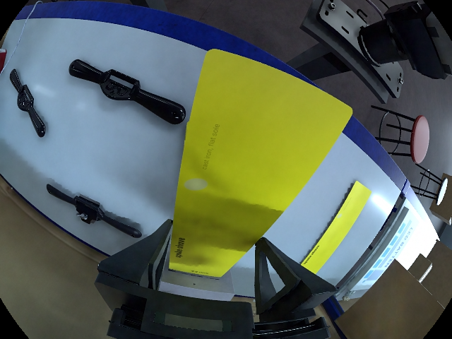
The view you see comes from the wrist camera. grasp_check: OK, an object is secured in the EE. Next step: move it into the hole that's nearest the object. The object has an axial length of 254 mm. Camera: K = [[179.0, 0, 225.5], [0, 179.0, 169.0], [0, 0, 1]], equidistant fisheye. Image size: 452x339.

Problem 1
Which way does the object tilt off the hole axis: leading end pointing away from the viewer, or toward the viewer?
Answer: away

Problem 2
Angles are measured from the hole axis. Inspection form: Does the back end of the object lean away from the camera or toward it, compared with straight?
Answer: The back end leans 24° toward the camera.

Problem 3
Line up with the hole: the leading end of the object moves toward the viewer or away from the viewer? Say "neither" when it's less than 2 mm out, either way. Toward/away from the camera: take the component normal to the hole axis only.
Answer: neither

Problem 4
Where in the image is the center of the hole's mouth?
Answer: (194, 275)

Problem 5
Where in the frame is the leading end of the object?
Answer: (195, 273)

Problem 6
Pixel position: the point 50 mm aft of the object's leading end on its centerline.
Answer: (201, 263)

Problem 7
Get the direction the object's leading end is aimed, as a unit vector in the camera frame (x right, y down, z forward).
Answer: [-0.29, 0.73, 0.62]

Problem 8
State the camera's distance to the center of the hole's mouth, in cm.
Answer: 27.2 cm

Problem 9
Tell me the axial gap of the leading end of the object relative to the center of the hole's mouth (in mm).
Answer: 3.7 mm

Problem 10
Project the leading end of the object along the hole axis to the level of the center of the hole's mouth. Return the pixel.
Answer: (194, 275)
